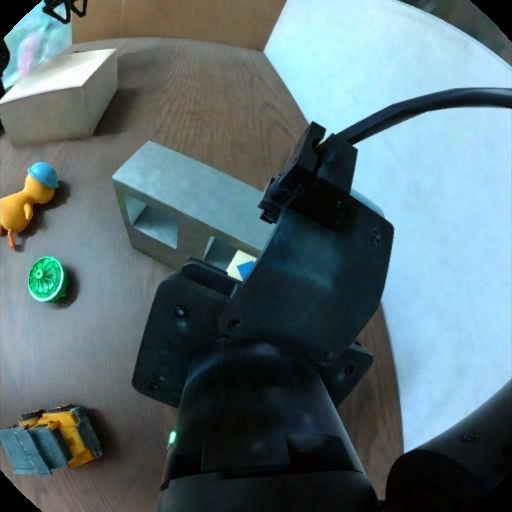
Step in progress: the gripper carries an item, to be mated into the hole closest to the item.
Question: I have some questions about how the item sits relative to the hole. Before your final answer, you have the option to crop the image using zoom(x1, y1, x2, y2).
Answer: zoom(170, 160, 380, 370)
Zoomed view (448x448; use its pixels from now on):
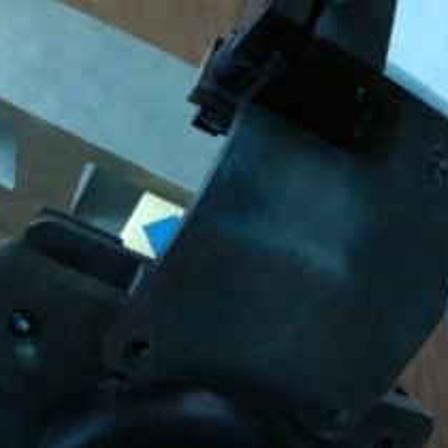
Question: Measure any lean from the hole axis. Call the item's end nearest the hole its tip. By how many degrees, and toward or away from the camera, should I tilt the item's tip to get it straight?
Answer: 2 degrees, away from the camera.
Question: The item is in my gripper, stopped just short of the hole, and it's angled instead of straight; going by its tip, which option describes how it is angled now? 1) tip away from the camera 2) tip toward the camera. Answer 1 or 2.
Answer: 2
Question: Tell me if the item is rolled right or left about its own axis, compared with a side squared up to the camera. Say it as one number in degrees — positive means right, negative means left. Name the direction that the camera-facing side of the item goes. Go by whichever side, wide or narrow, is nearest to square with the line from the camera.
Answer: 11
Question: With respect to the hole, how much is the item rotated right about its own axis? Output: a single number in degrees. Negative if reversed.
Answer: -1
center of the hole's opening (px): (136, 221)
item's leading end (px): (190, 243)
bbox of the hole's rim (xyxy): [68, 160, 221, 267]
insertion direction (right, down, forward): [0.32, -0.81, 0.49]
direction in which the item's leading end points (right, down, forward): [0.32, -0.83, 0.46]
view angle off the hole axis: 65°
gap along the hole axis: 1 mm
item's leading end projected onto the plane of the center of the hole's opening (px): (191, 241)
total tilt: 2°
